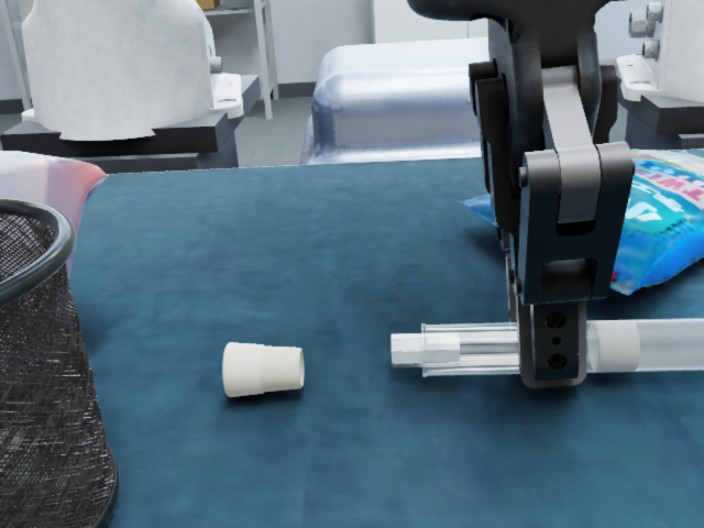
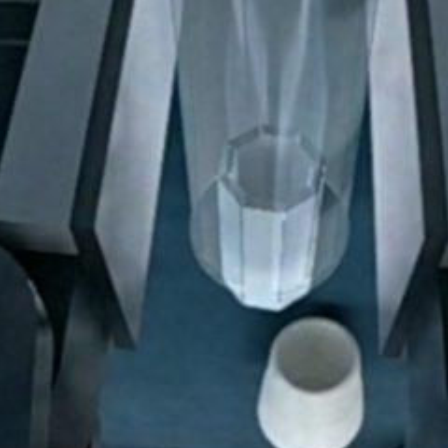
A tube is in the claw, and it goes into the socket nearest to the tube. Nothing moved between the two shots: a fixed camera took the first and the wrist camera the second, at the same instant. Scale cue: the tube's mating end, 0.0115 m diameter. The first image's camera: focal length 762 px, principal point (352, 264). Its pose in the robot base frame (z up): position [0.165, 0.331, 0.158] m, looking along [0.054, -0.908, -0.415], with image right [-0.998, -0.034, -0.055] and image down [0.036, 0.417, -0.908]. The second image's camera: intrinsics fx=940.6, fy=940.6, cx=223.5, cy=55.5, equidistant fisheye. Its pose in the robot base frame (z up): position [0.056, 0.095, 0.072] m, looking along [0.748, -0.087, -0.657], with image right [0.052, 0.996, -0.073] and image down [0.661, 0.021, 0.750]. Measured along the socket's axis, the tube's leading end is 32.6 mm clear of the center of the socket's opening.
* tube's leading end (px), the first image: (391, 350)
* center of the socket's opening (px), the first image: (301, 367)
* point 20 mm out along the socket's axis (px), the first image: (357, 366)
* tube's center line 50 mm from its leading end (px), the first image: (530, 347)
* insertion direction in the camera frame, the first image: [-1.00, 0.03, 0.05]
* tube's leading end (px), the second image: (268, 269)
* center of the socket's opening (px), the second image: (315, 355)
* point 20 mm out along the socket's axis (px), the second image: (319, 301)
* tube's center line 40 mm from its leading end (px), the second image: (273, 78)
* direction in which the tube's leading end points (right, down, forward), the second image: [0.03, 0.66, 0.75]
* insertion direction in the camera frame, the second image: [0.05, 0.66, 0.75]
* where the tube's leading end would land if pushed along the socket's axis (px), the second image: (270, 364)
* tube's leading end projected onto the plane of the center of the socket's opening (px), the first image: (303, 353)
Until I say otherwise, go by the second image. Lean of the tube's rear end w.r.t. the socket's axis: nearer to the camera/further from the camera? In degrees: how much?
nearer, 0.7 degrees
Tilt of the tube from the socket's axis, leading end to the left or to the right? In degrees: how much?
left, 1.5 degrees
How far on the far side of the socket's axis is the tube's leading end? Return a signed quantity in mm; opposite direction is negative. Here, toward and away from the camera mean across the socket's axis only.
-2
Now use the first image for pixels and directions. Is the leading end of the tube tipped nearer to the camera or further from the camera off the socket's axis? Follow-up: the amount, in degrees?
further, 1.6 degrees
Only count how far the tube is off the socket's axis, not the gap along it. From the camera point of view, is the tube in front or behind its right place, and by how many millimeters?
Behind, 5 mm
